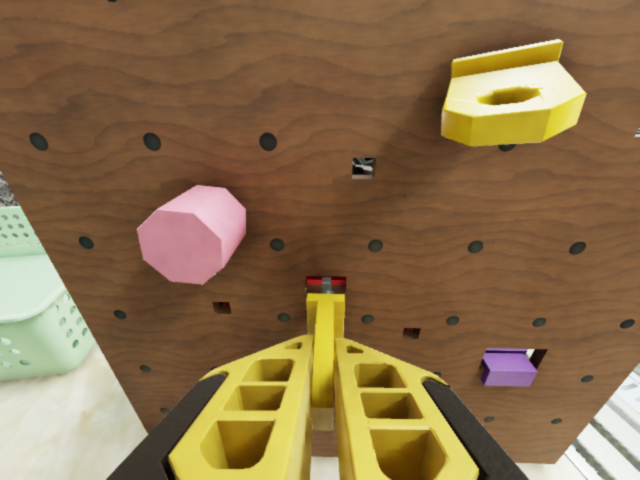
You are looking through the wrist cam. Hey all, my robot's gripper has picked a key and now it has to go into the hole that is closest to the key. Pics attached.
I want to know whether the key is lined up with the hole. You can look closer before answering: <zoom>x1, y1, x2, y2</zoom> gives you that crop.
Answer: <zoom>230, 240, 440, 450</zoom>
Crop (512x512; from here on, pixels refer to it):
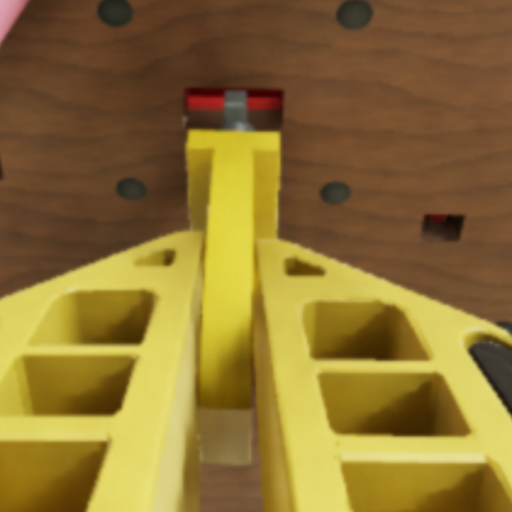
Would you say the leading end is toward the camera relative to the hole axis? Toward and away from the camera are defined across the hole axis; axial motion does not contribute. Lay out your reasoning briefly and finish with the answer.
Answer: Leading end at (235, 124), hole at (233, 108)
Gap along the axis ≈ 1.1 mm
Pushed straight in, it lands at (235, 120)
Its miss has a component of 11.9 px away from the camera
Scale that way ≈ 4.37 px/mm
Offset = 11.9 / 4.37 = 2.7 mm
Answer: no
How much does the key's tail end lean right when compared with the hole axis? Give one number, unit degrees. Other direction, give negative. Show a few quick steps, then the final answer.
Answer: Leading end at (235, 124)
50 mm back along its center line: (225, 411)
If it were straight, that would be at (233, 401)
The difference has a component of 7.2 px left
At about 8.6 px/mm, that's 7.2 / 8.6 = 0.8 mm
Its tail end leans asin(0.8 / 50) = 1° that way, so its leading end points right
Answer: -1
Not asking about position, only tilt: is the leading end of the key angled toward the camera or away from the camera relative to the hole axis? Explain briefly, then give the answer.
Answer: If it were straight, the key would be seen about 39° from end-on
It's seen about 41° from end-on
Its tail end leans 41 - 39 = 2° away from the camera, so its leading end points toward the camera
Answer: toward
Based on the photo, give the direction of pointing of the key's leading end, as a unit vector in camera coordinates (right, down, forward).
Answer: [0.04, -0.51, 0.86]
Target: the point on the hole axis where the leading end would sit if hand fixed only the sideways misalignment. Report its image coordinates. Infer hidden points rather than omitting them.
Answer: (233, 112)
